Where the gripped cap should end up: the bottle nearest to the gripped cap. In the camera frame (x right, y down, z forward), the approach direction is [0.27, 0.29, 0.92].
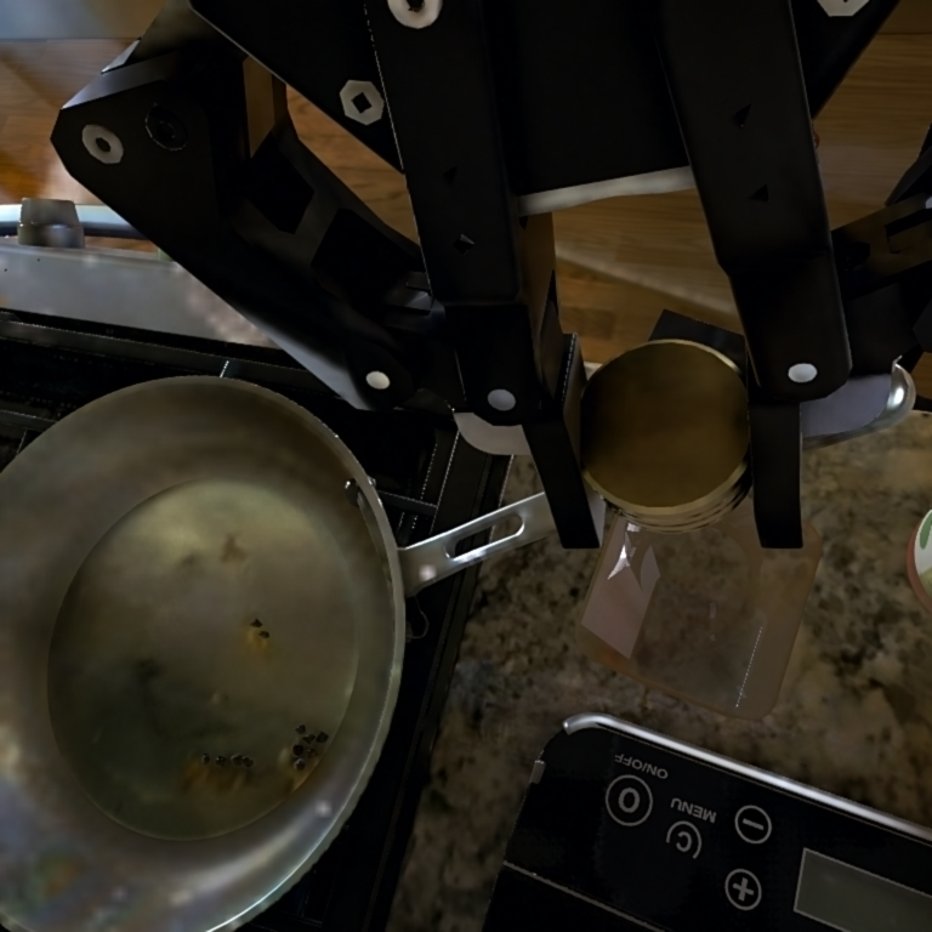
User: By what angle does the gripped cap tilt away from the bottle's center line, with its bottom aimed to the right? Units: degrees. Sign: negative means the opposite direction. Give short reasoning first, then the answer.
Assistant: Bottom at [671, 451]
10 mm back along its center line: [665, 434]
If it were straight, that would be at [669, 434]
The difference has a component of 4.7 px to the left
At about 5.95 px/mm, that's 4.7 / 5.95 = 0.8 mm
Its upper end leans asin(0.8 / 10) = 5° that way, so its bottom points to the right
So: 5

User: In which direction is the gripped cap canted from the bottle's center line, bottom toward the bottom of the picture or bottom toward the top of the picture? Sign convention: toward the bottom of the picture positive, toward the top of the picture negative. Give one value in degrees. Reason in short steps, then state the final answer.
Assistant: Bottom at [671, 451]
10 mm back along its center line: [665, 434]
If it were straight, that would be at [669, 434]
The difference has a component of 0.4 px toward the bottom of the picture
At about 5.45 px/mm, that's 0.4 / 5.45 = 0.1 mm
Its upper end leans asin(0.1 / 10) = 1° that way, so its bottom points toward the top of the picture
So: -1

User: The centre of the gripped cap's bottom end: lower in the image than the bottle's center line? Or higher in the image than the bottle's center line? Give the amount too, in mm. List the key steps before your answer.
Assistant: Bottom at [671, 451], bottle at [692, 538]
Gap along the axis ≈ 2.4 mm
Pushed straight on, it lands at [672, 455]
Its miss has a component of 84.3 px toward the top of the picture
Scale that way ≈ 5.26 px/mm
Offset = 84.3 / 5.26 = 16.0 mm
So: 16.0 mm higher
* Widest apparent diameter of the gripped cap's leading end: 173 px
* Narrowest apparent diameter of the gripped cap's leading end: 159 px
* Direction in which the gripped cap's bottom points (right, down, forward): [0.35, 0.27, 0.90]
